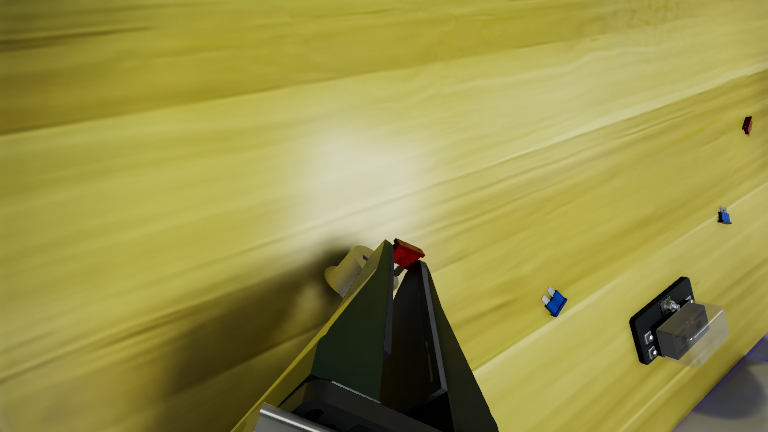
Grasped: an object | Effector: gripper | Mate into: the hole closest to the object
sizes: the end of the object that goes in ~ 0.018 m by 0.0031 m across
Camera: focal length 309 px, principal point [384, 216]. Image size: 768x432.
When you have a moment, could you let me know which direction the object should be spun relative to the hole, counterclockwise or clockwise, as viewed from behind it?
Clockwise
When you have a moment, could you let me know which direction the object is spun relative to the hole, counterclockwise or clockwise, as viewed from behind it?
Counterclockwise
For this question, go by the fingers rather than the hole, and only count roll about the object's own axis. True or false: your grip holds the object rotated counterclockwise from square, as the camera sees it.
True
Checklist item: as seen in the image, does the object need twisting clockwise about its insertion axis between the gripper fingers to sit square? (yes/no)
Yes
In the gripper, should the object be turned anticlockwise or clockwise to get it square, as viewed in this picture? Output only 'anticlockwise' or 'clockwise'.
clockwise
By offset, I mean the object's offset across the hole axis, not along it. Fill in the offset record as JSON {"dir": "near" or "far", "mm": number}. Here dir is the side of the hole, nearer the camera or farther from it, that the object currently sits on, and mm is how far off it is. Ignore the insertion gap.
{"dir": "near", "mm": 12.8}
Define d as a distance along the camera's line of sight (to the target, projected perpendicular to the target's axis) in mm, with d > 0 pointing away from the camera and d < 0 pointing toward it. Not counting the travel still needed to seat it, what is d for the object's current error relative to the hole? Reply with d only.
-12.8
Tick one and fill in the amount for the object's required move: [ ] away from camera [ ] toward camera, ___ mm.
Away from camera, 12.8 mm
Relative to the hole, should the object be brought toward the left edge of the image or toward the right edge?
It should be brought toward the left edge.
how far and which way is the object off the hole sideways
7.2 mm right
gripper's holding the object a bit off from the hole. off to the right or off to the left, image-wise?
to the right
